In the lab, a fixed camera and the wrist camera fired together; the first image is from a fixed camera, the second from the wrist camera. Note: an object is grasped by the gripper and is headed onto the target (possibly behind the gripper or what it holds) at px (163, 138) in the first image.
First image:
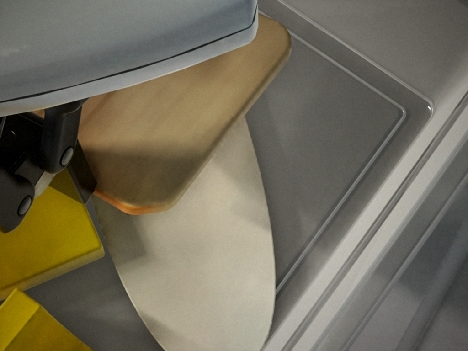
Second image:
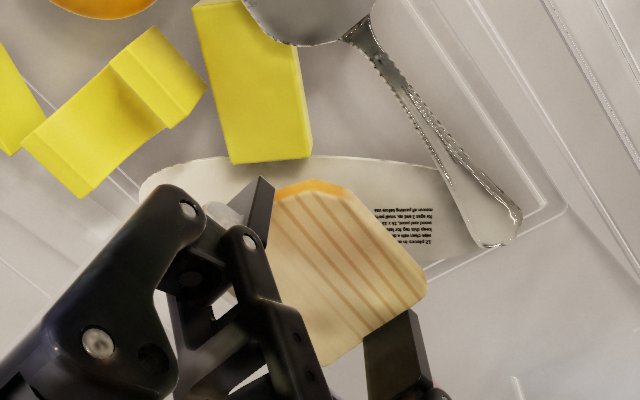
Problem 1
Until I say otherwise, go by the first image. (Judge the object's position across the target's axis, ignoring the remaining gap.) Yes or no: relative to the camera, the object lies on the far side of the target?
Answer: Yes
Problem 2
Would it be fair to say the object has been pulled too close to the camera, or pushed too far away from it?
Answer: pushed
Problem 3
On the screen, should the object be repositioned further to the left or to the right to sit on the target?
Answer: It should be repositioned further to the right.
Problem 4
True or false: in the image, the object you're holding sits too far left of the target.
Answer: True
